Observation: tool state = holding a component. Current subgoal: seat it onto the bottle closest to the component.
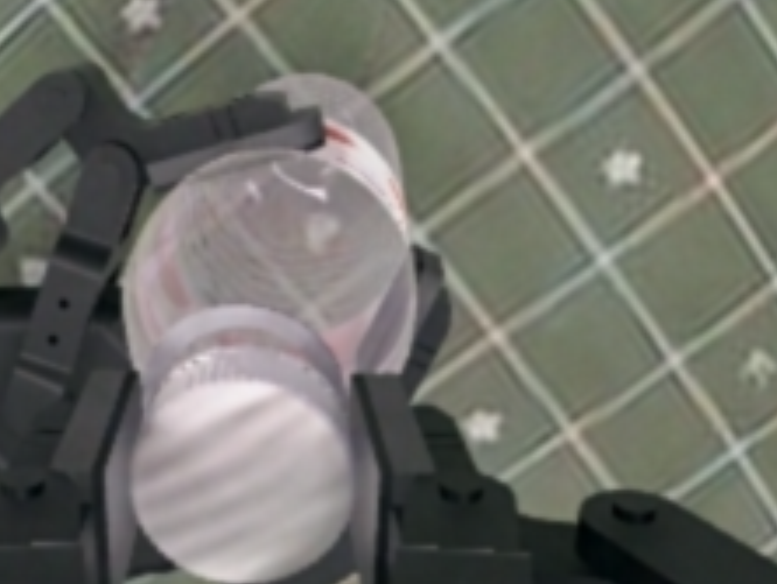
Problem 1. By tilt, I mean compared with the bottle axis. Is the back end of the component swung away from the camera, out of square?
No
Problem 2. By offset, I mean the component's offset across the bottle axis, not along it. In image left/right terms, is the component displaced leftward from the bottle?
No
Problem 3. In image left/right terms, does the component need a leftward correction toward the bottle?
Yes
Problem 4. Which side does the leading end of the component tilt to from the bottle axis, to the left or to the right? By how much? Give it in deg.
Left, 4°
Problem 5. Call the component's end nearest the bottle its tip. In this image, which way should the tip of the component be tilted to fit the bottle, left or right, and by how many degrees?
Right, 4 degrees
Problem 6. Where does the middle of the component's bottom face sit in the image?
(244, 444)
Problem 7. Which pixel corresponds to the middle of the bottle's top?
(243, 402)
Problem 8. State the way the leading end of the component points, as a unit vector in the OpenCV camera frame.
[0.01, -0.19, 0.98]
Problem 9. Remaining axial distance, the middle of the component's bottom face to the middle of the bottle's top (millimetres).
14.9 mm
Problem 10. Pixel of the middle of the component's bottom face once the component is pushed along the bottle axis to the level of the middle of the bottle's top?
(254, 404)
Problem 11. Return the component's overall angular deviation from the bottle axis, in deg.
7°
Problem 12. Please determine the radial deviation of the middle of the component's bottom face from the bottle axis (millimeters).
1.9 mm
